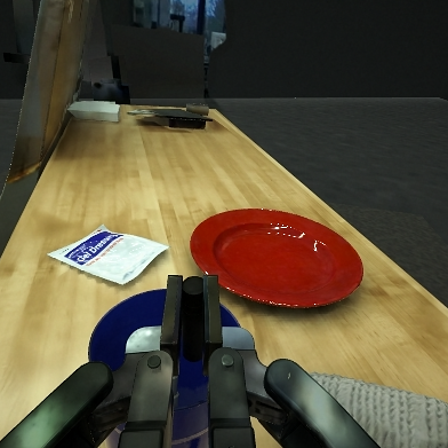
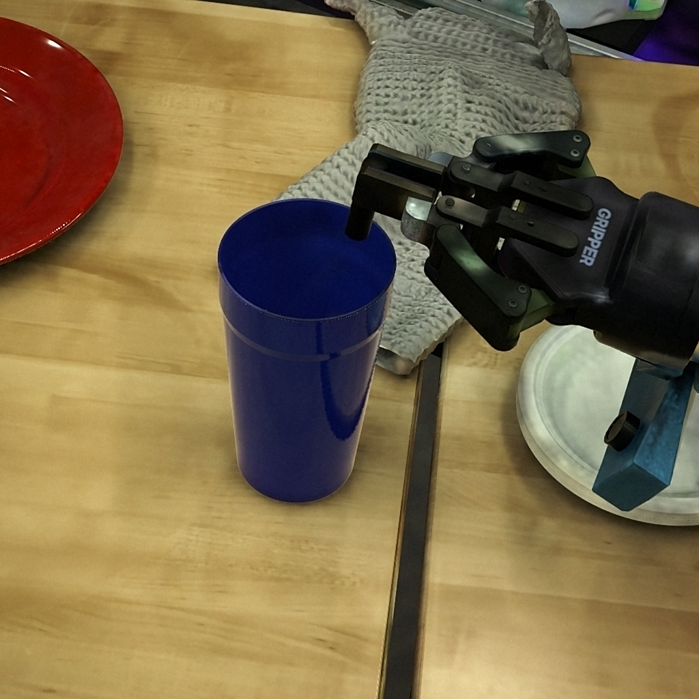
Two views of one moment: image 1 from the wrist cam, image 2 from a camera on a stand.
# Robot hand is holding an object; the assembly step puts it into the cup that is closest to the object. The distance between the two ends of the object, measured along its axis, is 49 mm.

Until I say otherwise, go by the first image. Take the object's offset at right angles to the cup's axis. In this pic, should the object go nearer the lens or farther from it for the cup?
Farther
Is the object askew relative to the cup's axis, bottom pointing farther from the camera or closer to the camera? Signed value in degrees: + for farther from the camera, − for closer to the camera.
9
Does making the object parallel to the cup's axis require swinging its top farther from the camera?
Yes
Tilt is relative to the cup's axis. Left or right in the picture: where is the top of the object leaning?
Left
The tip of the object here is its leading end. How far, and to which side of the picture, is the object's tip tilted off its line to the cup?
3° to the right
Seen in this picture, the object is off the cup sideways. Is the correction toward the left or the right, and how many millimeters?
Toward the left, 13.6 mm
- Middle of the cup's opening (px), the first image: x=169, y=337
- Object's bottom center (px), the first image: x=194, y=351
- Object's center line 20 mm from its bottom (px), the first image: x=194, y=326
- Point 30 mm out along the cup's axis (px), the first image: x=171, y=296
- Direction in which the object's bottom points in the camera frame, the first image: [-0.05, 0.83, 0.55]
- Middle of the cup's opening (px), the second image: x=307, y=257
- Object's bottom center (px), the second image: x=356, y=231
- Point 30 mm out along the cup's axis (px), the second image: x=309, y=210
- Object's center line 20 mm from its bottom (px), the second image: x=364, y=203
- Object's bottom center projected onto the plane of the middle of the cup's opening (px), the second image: x=355, y=250
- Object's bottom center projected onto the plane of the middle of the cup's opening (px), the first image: x=192, y=368
